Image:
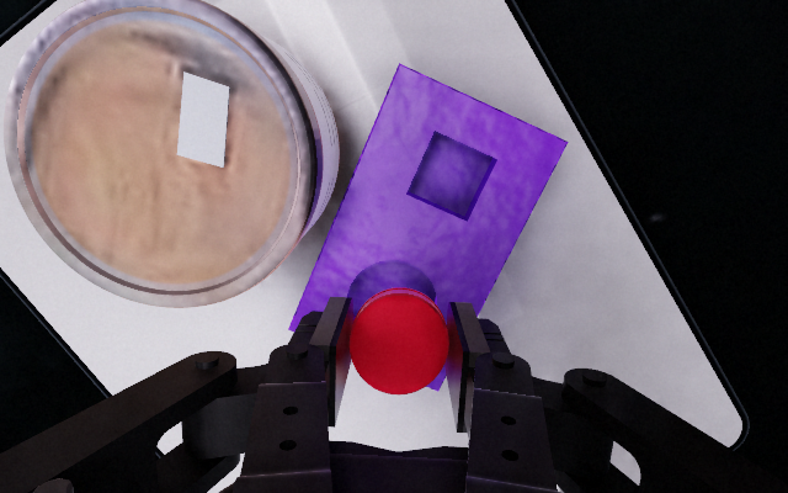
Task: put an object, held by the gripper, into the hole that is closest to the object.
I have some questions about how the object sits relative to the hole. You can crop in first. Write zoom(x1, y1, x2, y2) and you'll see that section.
zoom(290, 170, 520, 400)
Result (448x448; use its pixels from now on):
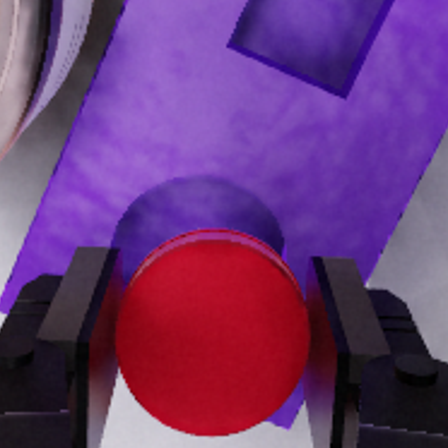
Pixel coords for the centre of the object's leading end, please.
x=212, y=321
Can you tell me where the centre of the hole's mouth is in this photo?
x=197, y=261
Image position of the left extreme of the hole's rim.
x=106, y=255
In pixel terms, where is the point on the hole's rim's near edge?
x=202, y=174
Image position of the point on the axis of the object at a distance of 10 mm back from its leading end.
x=211, y=334
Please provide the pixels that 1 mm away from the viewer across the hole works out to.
5.1
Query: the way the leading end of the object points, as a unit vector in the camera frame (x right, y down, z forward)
[0.02, -0.01, 1.00]
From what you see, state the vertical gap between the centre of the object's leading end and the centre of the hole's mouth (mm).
22.4
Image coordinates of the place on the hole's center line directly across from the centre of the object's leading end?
x=193, y=311
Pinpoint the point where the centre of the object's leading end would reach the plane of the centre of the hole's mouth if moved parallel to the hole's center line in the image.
x=214, y=270
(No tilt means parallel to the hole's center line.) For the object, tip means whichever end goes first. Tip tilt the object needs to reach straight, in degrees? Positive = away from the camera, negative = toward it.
-14°
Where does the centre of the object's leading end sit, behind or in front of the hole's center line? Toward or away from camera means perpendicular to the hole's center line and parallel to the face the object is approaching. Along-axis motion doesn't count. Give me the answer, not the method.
Behind
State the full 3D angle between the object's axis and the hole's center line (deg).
14
